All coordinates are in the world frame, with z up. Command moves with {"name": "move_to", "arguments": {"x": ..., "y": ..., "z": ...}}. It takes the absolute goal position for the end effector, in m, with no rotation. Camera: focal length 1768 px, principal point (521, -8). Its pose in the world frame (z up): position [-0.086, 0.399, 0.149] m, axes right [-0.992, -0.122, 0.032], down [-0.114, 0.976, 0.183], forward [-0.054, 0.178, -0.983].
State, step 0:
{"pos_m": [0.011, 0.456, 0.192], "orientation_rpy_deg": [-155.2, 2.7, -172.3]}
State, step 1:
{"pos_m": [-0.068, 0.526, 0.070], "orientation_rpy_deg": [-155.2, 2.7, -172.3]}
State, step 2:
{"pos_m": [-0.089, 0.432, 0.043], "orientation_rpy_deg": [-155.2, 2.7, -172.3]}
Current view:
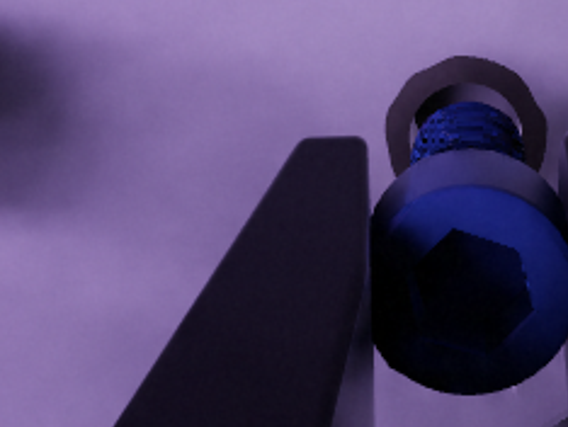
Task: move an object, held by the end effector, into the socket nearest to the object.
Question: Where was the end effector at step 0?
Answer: [0.011, 0.456, 0.192]

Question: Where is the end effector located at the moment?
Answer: [-0.089, 0.432, 0.043]

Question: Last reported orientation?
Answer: [-155.2, 2.7, -172.3]
